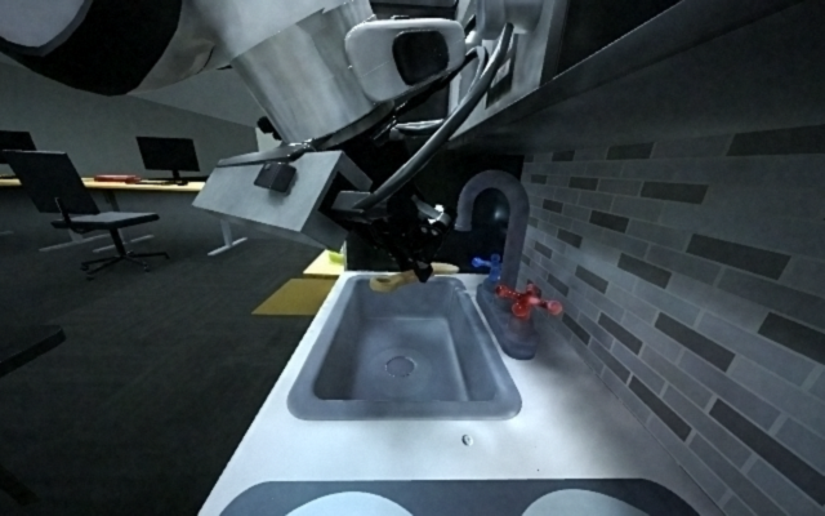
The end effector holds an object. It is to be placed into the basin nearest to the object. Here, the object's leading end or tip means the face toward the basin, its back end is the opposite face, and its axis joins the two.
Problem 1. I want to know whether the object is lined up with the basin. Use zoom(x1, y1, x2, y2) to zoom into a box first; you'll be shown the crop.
zoom(170, 96, 590, 516)
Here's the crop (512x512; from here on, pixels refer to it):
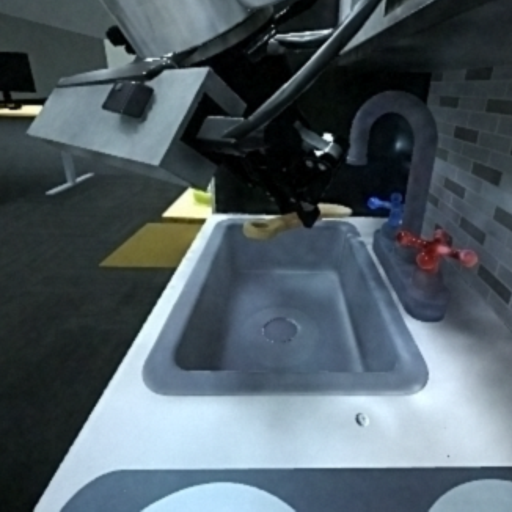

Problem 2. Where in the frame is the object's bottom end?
(305, 220)

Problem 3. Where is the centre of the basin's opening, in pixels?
(287, 271)

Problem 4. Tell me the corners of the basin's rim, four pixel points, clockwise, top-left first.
(227, 221), (345, 224), (409, 372), (162, 372)

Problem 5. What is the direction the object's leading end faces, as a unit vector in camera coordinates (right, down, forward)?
[-0.12, 0.97, 0.23]

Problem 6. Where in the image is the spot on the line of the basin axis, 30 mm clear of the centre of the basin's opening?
(288, 244)

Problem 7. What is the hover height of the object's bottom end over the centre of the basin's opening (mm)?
46.8

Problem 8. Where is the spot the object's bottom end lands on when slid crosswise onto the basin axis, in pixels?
(288, 228)

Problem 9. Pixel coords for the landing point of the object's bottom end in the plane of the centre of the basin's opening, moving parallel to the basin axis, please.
(303, 261)

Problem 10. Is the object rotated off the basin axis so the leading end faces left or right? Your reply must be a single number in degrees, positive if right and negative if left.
-4

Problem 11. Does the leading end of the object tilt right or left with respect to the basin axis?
left

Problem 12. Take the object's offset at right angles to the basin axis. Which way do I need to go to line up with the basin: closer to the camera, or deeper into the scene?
Closer to the camera.

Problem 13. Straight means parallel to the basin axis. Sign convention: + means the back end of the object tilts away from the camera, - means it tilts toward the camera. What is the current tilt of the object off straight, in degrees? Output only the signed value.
+7

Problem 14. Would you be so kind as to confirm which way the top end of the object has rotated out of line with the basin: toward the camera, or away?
Away
